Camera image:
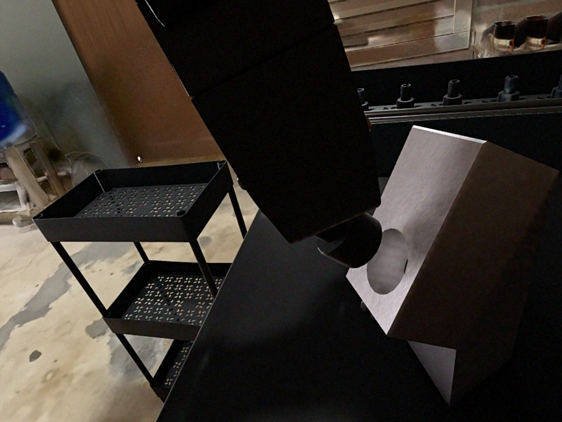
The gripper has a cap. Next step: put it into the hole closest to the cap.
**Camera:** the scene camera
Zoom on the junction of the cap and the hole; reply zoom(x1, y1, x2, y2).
zoom(310, 180, 460, 330)
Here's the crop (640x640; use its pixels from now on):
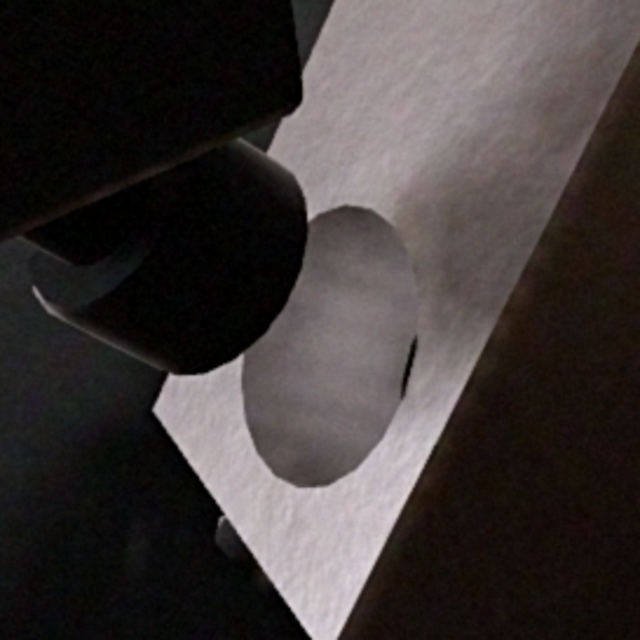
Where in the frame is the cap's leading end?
(222, 268)
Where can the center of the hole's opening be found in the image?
(322, 344)
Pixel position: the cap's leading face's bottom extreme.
(175, 378)
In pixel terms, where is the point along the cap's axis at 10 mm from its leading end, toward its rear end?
(137, 220)
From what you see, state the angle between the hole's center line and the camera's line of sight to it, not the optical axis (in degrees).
56
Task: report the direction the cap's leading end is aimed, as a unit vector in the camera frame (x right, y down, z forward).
[0.80, 0.43, 0.41]
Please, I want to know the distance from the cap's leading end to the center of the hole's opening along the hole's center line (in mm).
13.2
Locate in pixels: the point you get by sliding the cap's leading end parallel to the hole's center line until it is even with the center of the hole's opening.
(352, 303)
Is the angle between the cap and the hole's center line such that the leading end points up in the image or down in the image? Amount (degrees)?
11° down
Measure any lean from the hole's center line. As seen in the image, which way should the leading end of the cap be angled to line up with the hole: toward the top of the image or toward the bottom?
top
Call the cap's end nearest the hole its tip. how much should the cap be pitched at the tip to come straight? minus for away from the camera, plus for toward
+9°
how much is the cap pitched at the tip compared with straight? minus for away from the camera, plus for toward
-9°
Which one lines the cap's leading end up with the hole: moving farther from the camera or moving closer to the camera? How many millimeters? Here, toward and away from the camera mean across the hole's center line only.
2.8 mm farther
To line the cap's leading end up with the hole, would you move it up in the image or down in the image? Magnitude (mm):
4.2 mm down
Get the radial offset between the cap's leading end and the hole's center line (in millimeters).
5.0
